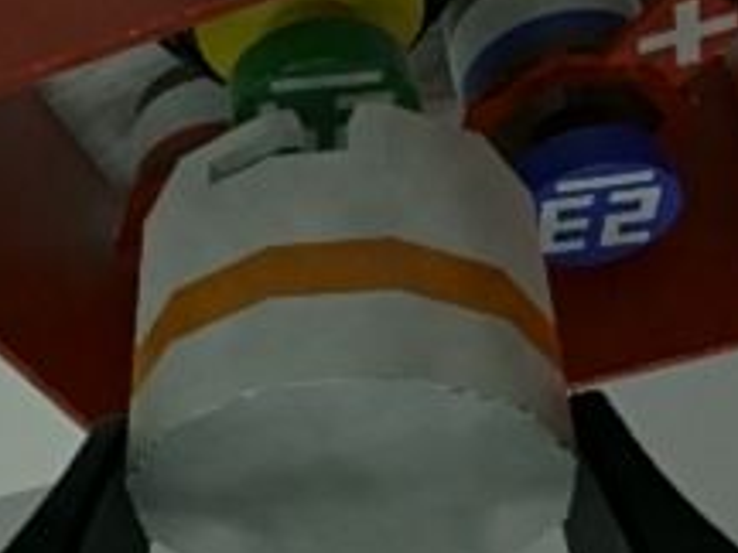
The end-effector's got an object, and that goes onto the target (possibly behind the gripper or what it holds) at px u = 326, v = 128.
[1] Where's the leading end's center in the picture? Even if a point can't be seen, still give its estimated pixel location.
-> (338, 241)

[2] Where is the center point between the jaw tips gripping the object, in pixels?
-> (349, 444)

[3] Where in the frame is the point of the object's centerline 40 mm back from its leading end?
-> (348, 451)

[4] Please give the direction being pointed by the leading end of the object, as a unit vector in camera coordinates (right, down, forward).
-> [0.01, -0.80, 0.61]

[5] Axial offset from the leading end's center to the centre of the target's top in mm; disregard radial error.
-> 20 mm

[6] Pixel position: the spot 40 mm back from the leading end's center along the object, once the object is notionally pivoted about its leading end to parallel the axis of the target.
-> (370, 457)

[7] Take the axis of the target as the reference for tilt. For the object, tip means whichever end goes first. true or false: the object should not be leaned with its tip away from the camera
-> true

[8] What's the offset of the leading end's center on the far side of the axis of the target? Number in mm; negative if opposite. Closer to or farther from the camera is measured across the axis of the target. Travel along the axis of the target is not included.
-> 5

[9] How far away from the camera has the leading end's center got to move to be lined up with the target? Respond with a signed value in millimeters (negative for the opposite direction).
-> -5

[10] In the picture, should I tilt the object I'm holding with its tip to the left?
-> Yes

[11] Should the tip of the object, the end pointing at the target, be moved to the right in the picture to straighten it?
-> No

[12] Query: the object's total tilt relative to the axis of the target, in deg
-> 6°
